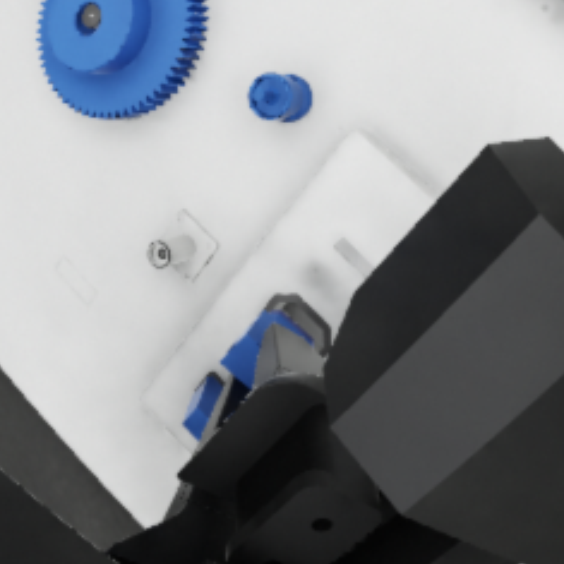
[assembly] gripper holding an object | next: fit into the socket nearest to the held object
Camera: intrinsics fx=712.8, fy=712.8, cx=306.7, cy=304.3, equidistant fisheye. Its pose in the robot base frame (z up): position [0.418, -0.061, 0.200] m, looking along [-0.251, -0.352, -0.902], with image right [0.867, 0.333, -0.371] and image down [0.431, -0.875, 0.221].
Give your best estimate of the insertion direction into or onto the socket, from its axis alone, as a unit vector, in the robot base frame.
[0.00, 0.00, -1.00]
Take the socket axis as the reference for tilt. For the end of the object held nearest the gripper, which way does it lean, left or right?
right
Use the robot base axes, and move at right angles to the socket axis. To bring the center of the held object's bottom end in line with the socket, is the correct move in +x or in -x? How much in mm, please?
+x, 1.0 mm
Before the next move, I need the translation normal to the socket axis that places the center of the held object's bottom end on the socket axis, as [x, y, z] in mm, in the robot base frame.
[1.0, 1.5, 0.0]
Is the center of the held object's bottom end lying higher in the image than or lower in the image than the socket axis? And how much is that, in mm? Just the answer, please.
Lower, 1.0 mm
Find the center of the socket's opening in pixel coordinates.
(298, 327)
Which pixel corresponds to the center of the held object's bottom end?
(289, 333)
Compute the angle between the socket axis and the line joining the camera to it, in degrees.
27°
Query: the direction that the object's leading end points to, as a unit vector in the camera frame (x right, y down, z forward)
[0.22, -0.36, 0.90]
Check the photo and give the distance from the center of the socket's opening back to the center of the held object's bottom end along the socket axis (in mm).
3.5 mm
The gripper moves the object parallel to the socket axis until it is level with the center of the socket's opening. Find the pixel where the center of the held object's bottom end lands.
(293, 330)
